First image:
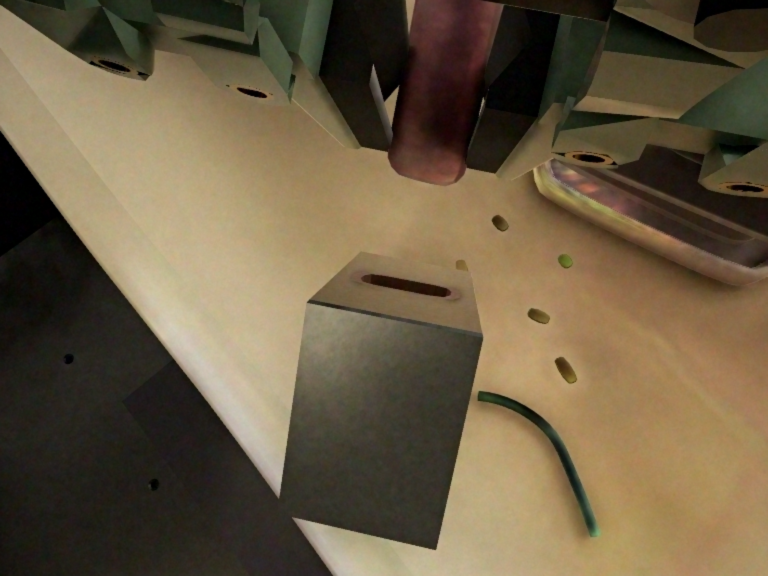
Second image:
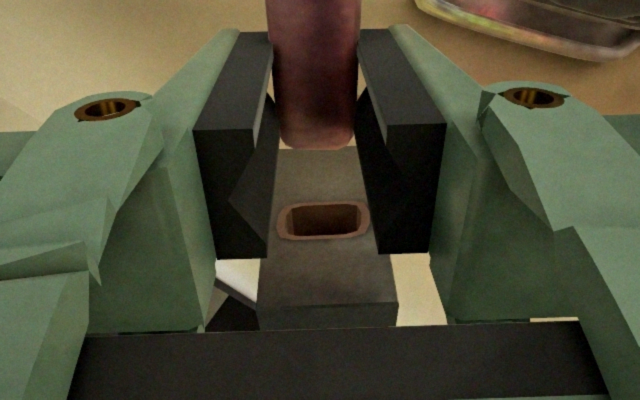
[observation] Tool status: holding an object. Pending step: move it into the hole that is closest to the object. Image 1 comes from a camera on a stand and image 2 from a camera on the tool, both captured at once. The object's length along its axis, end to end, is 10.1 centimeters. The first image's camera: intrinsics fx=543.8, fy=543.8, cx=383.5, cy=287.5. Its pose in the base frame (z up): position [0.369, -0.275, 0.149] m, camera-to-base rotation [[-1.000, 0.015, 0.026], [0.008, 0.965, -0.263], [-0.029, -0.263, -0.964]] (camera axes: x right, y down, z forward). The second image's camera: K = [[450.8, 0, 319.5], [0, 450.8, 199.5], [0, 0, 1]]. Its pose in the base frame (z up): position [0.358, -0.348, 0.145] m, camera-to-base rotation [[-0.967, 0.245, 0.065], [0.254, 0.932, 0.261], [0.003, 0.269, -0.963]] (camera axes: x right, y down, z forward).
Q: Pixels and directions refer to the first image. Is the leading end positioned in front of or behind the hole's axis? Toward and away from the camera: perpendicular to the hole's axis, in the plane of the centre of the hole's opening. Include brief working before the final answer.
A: The first image: leading end at [424, 182], hole at [406, 285]
The second image: leading end at [319, 144], hole at [323, 219]
Let g be the gap along the axis, d the offset away from the first image's camera, and s the offset to the right in the first image
s ≈ -0.1 mm
In the first image it looks 24.0 mm out along the axis: 0.98 g + 0.22 d = 24.0
In the second image it looks 18.5 mm out along the axis: 0.69 g + 0.72 d + 0.03 s = 18.5
Solving: g = 23.9 mm, d = 2.8 mm
Final answer: behind
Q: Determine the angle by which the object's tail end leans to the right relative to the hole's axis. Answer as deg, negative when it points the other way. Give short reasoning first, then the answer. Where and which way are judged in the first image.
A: Leading end at [424, 182]
30 mm back along its center line: [451, 44]
If it were straight, that would be at [450, 44]
The difference has a component of 1.8 px to the right
At about 4.61 px/mm, that's 1.8 / 4.61 = 0.4 mm
Its tail end leans asin(0.4 / 30) = 1° that way, so its leading end points to the left
Final answer: 1
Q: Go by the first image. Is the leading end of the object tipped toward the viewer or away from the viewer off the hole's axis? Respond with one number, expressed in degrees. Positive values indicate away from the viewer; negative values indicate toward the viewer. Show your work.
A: Leading end at [424, 182]
30 mm back along its center line: [451, 44]
If it were straight, that would be at [450, 44]
The difference has a component of 0.2 px toward the viewer
At about 1.0 px/mm, that's 0.2 / 1.0 = 0.2 mm
Its tail end leans asin(0.2 / 30) = 0° that way
Final answer: 0
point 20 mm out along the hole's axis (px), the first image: [421, 200]
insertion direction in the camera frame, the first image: [-0.17, 0.96, 0.23]
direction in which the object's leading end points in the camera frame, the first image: [-0.18, 0.95, 0.24]
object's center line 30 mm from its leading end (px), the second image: [315, 23]
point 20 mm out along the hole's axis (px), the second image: [320, 163]
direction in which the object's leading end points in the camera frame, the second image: [0.02, 0.72, 0.70]
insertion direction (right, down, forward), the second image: [0.04, 0.72, 0.69]
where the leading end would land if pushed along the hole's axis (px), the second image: [322, 212]
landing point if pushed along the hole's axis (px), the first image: [406, 282]
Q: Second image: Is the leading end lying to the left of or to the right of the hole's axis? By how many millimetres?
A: left, 0.2 mm
